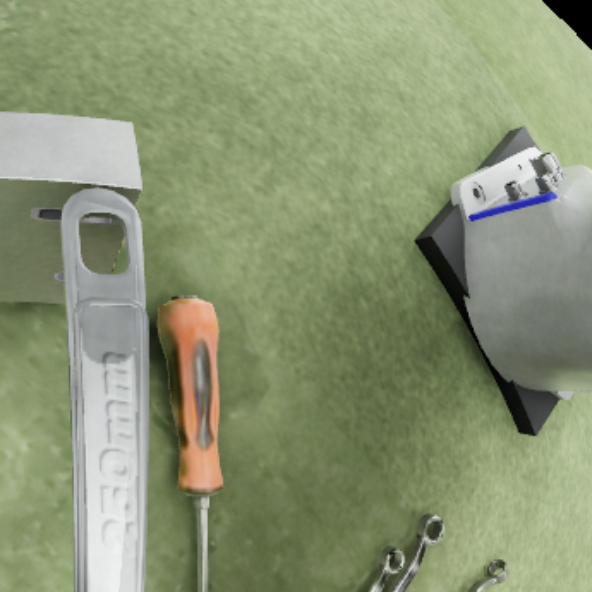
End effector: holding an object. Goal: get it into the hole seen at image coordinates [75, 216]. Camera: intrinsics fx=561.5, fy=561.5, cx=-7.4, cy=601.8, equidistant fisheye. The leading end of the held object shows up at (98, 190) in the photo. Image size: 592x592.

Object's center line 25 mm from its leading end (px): (102, 259)
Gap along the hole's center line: 7 mm
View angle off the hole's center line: 51°

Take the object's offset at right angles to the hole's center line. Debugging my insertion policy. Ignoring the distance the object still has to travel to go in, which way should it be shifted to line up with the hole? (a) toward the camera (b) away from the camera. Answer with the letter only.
b

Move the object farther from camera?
Yes

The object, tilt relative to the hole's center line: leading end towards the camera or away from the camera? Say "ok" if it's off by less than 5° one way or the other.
Towards
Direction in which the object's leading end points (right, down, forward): [-0.01, -0.98, -0.20]
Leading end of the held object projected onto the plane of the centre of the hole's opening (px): (96, 175)
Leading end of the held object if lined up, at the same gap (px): (76, 230)

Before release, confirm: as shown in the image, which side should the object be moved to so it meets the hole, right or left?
Left

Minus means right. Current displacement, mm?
-8 mm
